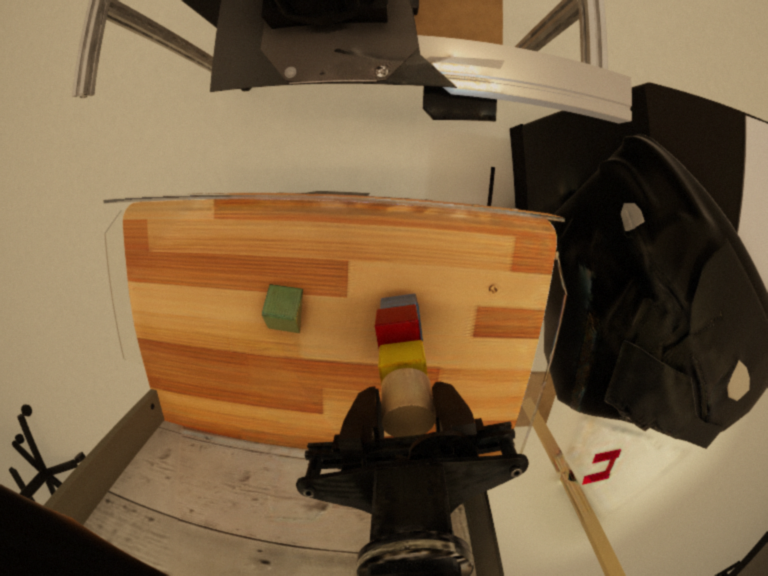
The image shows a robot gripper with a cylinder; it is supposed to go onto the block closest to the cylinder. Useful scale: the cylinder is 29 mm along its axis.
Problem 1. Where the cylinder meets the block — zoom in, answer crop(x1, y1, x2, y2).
crop(360, 330, 480, 450)
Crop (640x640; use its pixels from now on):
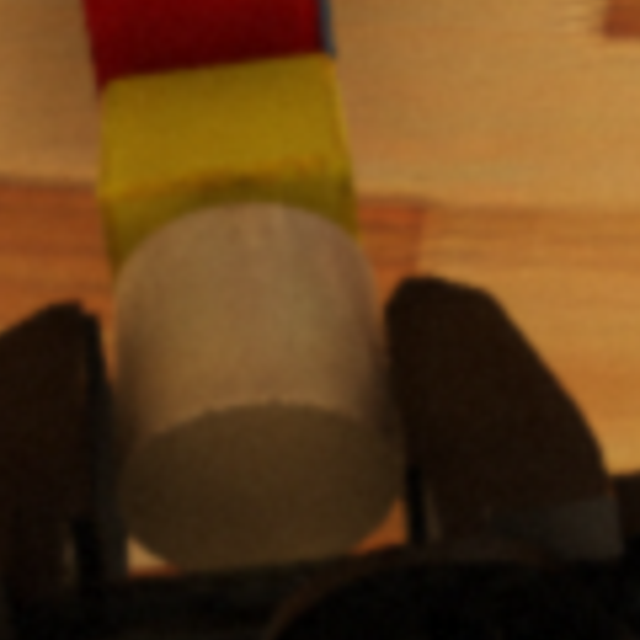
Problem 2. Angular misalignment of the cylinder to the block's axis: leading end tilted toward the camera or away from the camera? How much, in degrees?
toward, 13°
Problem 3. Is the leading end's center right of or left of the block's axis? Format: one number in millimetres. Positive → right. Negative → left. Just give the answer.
+0.5
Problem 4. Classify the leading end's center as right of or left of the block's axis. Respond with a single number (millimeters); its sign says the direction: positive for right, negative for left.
+0.5
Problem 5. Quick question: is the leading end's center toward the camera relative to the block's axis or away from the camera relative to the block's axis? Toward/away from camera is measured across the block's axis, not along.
toward
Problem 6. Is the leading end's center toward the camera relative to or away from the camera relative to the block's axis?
toward
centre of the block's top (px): [240, 284]
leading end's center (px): [245, 295]
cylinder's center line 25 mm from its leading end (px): [257, 466]
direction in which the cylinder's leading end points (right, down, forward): [0.00, -0.49, 0.87]
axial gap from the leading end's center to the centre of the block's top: 6.9 mm
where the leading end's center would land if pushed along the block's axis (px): [243, 264]
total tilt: 13°
